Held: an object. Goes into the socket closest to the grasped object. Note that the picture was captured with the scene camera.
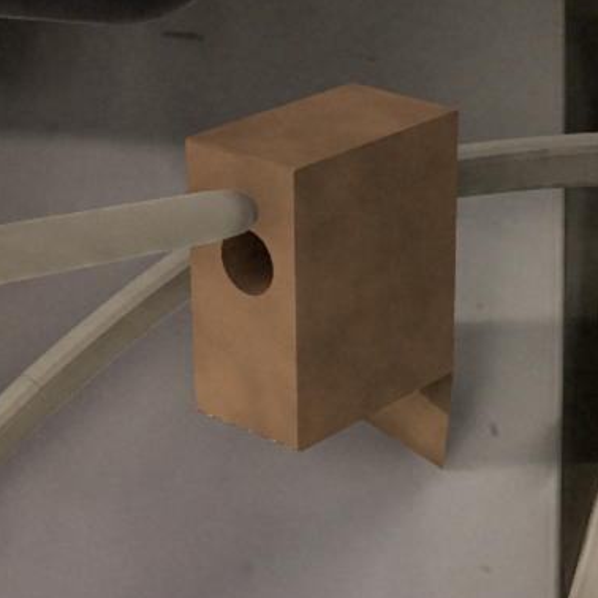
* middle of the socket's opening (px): (247, 261)
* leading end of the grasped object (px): (249, 209)
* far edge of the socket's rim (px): (224, 270)
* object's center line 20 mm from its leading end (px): (154, 226)
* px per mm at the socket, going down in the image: 6.8
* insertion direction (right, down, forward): [0.60, -0.30, 0.74]
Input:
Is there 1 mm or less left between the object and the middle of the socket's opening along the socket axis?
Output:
yes
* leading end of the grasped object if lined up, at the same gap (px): (243, 263)
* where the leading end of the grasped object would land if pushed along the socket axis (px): (252, 208)
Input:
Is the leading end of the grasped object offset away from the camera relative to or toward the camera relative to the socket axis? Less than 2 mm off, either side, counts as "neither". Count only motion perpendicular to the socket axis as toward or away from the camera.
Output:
toward
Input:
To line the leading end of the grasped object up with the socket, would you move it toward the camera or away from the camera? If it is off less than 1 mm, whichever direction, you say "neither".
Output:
away
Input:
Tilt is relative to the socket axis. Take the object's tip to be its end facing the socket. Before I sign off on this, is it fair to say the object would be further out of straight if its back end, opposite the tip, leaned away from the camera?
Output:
No
